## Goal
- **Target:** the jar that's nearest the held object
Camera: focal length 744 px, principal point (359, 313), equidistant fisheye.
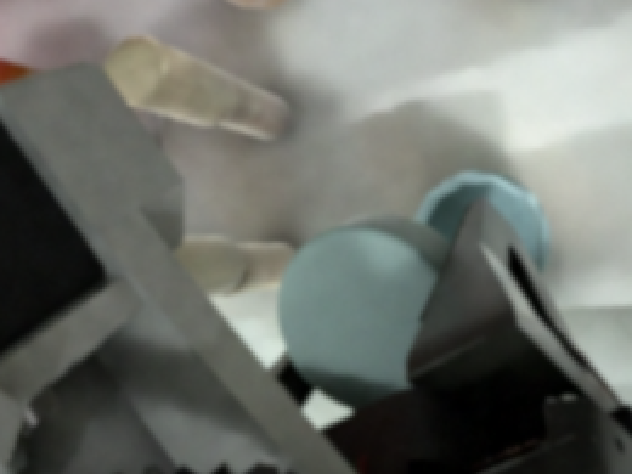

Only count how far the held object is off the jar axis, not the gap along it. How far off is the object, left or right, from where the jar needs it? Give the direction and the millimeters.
16.3 mm left
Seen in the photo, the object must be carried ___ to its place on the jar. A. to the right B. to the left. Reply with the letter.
A
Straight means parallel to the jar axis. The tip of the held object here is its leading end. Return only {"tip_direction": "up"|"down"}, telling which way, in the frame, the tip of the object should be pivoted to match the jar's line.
{"tip_direction": "down"}
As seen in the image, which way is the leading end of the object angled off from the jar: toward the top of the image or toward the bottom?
top
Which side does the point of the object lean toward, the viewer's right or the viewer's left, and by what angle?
The viewer's right, 10.2°
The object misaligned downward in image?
Yes
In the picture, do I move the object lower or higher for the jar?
Move it higher in the picture.
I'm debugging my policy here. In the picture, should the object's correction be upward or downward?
Upward
